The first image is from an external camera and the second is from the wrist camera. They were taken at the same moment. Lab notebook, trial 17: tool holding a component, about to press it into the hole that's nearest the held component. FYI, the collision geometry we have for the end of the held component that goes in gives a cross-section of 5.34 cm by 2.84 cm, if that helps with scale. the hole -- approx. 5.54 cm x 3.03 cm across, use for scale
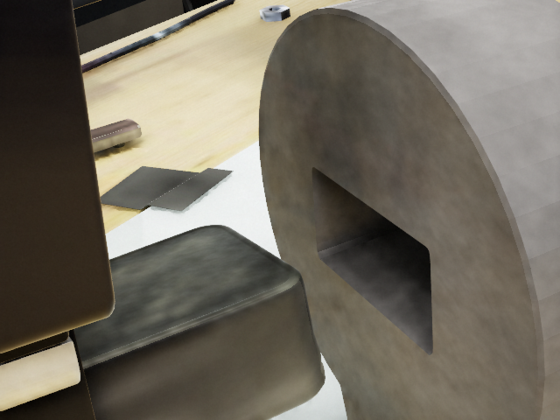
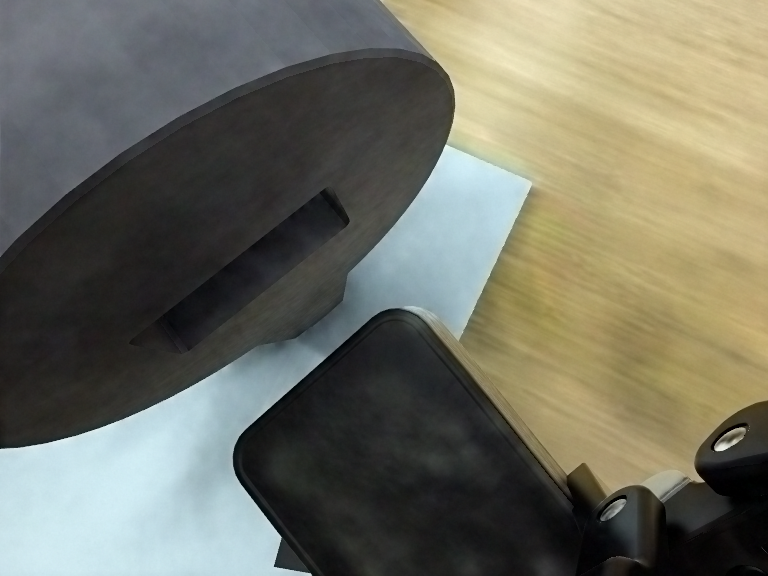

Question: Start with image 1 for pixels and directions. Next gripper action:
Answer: Roll the component 10° clockwise, as seen from its rear end. Move the component 1.6 mm toward the top of the picture and 0.7 mm to the near side. Then guide it straight in.
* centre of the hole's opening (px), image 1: [367, 254]
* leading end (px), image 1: [276, 295]
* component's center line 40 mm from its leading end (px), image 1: [122, 358]
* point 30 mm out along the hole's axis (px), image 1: [263, 293]
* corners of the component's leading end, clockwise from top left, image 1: [227, 220], [311, 272], [332, 382], [248, 313]
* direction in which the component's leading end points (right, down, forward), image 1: [0.87, -0.32, 0.38]
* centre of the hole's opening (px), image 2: [251, 276]
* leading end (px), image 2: [322, 365]
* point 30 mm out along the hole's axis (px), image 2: [328, 377]
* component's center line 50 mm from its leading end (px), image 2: [467, 543]
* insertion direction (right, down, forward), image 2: [-0.63, -0.76, 0.17]
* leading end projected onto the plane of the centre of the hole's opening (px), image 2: [254, 277]
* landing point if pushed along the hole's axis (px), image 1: [368, 260]

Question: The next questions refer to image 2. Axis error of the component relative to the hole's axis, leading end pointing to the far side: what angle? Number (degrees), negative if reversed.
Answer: 0
